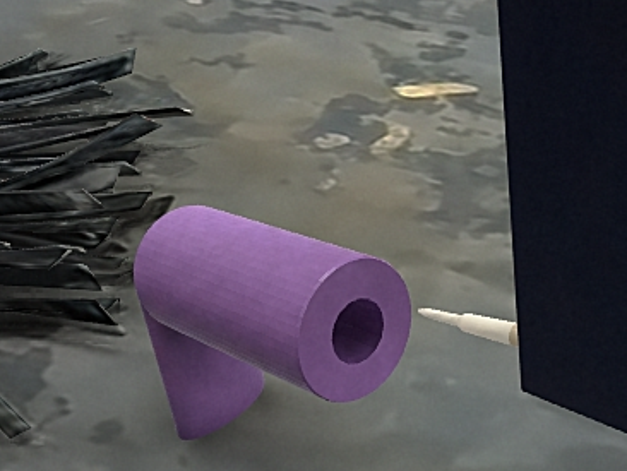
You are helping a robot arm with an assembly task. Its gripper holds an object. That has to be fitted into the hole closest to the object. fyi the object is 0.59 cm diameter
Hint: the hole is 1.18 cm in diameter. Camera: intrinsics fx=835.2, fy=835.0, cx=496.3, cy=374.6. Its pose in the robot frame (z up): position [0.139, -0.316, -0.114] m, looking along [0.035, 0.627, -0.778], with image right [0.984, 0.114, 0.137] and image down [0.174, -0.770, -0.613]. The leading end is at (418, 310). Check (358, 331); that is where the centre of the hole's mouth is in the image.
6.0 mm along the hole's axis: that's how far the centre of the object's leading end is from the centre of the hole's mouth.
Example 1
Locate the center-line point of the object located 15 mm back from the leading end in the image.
(489, 328)

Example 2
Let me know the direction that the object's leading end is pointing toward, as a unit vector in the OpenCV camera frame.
[-0.84, -0.23, 0.50]

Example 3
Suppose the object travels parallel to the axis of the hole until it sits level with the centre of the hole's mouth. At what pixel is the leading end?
(395, 302)

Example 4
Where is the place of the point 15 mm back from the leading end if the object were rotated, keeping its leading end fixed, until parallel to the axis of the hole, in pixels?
(483, 332)

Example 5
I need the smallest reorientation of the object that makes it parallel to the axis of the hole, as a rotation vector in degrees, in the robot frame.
[2, -2, -6]

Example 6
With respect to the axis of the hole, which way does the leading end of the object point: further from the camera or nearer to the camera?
nearer

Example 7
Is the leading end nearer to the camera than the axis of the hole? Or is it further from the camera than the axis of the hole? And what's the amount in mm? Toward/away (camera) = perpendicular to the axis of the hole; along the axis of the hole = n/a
further, 6.2 mm

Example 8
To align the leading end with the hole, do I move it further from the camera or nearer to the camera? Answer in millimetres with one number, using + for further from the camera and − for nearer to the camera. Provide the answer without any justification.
-6.2

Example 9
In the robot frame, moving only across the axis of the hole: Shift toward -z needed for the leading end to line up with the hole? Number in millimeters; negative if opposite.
0.3

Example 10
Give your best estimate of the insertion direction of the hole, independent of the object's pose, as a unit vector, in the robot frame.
[-0.79, 0.49, -0.37]
